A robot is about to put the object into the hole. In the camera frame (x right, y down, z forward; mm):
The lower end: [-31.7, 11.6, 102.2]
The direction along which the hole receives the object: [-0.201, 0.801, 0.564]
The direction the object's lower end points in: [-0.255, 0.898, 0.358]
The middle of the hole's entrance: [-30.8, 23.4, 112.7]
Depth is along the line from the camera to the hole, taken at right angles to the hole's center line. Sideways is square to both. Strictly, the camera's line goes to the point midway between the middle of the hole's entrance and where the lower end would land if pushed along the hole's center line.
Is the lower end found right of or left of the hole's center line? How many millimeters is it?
Left, 4 mm

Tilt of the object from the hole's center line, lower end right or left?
Left

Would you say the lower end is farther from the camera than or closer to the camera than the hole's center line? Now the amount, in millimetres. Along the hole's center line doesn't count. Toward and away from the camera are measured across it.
Closer, 1 mm

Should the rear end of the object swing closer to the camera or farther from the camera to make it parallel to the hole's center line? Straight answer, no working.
Closer
